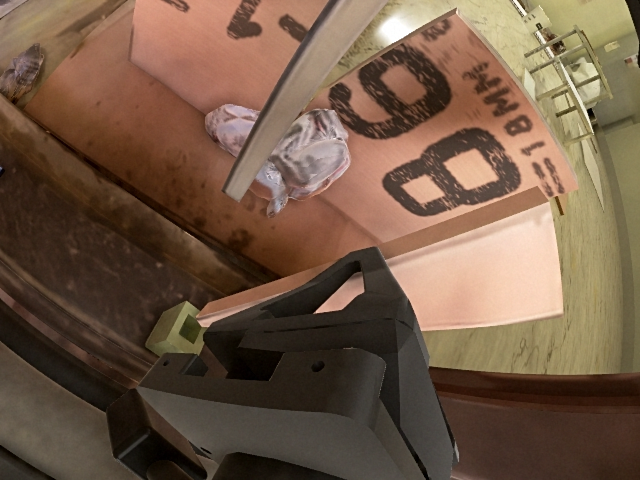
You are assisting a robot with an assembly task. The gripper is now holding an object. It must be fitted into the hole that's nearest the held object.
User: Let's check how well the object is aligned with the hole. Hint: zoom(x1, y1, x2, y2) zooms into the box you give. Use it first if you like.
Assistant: zoom(150, 280, 250, 380)
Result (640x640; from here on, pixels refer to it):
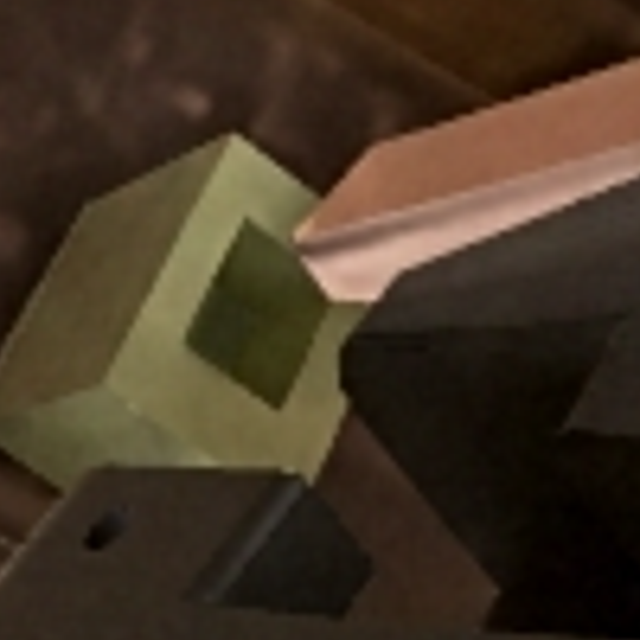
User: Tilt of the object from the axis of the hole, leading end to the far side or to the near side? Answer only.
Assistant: Near side
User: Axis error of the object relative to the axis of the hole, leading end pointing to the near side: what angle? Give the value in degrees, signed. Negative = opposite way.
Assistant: 4
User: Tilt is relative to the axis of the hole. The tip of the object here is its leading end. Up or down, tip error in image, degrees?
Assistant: Up 10°
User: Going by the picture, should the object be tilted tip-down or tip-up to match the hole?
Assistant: tip-down
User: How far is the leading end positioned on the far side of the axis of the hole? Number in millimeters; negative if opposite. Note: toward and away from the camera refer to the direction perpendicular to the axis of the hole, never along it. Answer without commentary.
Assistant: 9.7
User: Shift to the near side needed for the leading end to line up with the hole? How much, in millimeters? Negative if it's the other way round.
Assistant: 9.7
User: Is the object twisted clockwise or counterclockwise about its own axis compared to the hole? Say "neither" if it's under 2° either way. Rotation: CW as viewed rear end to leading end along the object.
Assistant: Clockwise
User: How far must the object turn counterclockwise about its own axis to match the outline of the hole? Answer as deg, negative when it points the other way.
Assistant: 14
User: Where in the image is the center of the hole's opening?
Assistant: (262, 314)
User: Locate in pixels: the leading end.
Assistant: (351, 221)
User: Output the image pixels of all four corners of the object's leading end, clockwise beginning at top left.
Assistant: (371, 145), (412, 203), (330, 299), (287, 240)
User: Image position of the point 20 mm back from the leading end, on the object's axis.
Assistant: (466, 209)
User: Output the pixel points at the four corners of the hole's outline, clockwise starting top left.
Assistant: (245, 216), (339, 286), (280, 413), (180, 343)
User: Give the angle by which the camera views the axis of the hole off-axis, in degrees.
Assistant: 30
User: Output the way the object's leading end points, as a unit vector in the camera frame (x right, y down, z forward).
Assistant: [-0.85, 0.22, 0.48]
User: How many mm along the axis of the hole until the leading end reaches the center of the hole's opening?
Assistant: 10.3 mm
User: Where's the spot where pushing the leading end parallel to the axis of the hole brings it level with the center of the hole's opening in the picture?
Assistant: (307, 238)
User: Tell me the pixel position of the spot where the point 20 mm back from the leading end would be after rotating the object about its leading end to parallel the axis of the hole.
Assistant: (445, 183)
